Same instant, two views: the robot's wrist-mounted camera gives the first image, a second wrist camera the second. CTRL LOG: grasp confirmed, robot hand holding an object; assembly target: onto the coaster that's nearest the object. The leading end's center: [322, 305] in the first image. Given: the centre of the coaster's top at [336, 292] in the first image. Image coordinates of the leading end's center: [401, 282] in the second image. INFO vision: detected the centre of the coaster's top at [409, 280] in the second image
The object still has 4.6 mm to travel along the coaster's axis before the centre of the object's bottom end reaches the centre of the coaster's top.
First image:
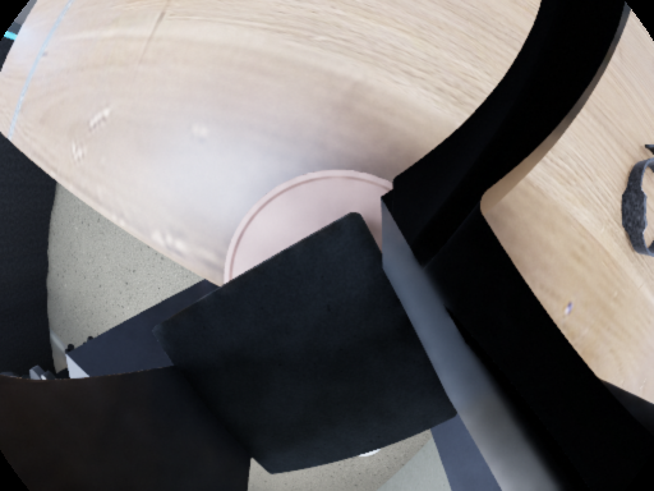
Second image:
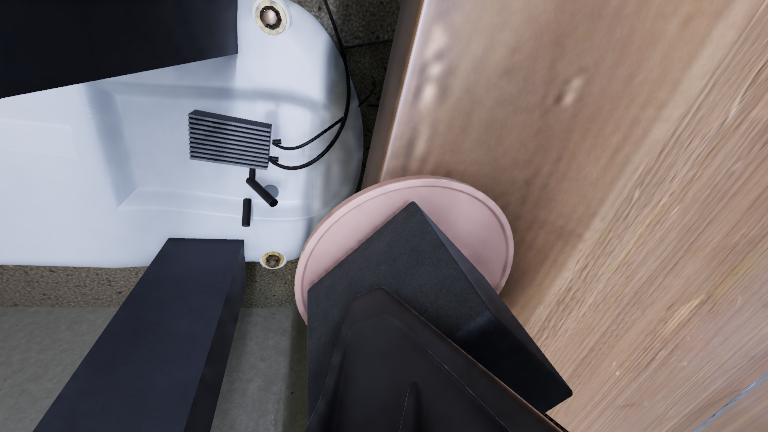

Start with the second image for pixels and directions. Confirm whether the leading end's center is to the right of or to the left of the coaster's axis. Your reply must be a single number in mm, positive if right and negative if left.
-3.3

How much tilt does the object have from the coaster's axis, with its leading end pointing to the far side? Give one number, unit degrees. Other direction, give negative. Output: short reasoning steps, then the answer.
If it were straight, the object would be seen about 45° from end-on
It's seen about 45° from end-on
Its back end leans 45 - 45 = 0°
So: 0

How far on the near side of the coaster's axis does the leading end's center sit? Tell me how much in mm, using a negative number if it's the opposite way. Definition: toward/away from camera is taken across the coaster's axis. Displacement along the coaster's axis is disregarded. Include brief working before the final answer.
The second image: leading end at [401, 282], coaster at [409, 280]
The first image: leading end at [322, 305], coaster at [336, 292]
Let g be the gap along the axis, d the offset away from the second image's camera, and s the offset to the right in the second image
s ≈ -3.3 mm
In the second image it looks -0.7 mm out along the axis: 0.72 g + 0.7 d + 0.01 s = -0.7
In the first image it looks -4.9 mm across the axis (right is positive): 0.98 d - 0.2 s = -4.9
Solving: g = 4.6 mm, d = -5.7 mm
So: +5.7

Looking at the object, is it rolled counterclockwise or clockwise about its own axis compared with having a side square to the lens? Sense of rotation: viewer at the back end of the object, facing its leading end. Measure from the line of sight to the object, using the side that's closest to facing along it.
counterclockwise
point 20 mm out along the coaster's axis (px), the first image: [335, 310]
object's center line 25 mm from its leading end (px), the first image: [315, 334]
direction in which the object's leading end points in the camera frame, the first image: [0.07, -0.12, 0.99]
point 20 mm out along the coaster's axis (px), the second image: [425, 317]
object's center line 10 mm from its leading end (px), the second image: [408, 300]
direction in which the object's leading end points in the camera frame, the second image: [-0.22, -0.48, 0.85]
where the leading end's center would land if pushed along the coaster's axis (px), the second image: [398, 274]
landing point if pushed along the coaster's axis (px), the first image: [323, 301]
